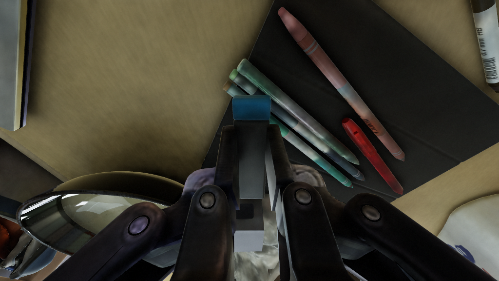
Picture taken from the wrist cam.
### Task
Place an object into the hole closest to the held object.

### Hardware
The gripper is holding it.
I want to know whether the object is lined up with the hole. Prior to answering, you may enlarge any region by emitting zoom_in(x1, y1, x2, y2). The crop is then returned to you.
zoom_in(180, 120, 330, 270)
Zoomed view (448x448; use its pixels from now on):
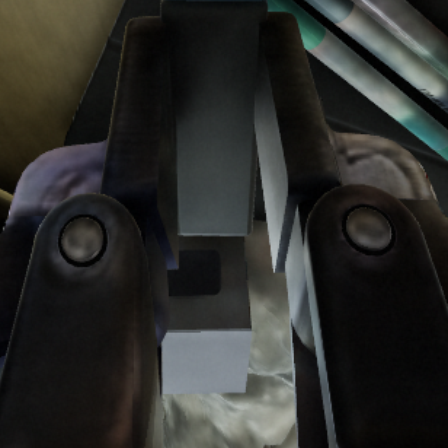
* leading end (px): [213, 225]
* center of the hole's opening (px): [175, 272]
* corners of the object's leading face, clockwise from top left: [176, 213], [250, 214], [252, 239], [174, 238]
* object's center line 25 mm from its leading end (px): [213, 148]
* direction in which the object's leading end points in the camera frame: [0.00, 0.83, 0.56]
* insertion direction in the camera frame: [0.01, 0.79, 0.62]
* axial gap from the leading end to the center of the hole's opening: 18 mm
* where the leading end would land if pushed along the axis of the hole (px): [213, 267]
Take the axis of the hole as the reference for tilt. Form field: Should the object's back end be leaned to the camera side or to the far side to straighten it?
The back end should be leaned 4° to the camera side.
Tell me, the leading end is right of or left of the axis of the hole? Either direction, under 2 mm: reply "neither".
right
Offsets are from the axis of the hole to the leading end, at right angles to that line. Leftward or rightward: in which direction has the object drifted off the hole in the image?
Rightward
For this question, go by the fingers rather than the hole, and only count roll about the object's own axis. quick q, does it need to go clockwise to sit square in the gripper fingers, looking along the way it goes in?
no
